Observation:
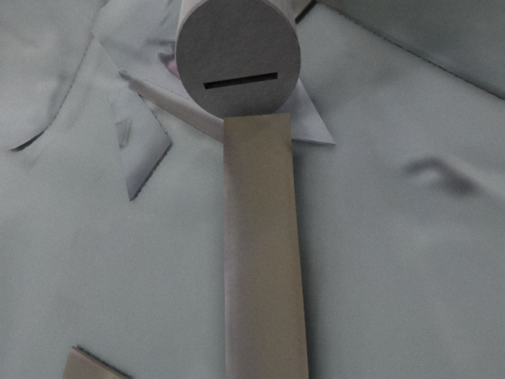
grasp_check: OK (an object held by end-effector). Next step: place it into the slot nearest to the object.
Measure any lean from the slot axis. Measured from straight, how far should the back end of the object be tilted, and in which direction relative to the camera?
7°, toward the camera
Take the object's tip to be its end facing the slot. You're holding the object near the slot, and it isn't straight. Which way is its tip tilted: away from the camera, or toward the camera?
toward
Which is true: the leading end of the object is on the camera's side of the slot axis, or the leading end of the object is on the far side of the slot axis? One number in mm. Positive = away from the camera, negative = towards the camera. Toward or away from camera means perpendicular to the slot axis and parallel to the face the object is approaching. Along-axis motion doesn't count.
7.3
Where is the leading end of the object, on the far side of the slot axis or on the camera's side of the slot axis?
far side
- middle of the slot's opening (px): [239, 81]
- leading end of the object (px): [256, 115]
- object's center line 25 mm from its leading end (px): [258, 173]
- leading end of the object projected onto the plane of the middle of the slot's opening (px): [255, 96]
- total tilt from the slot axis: 7°
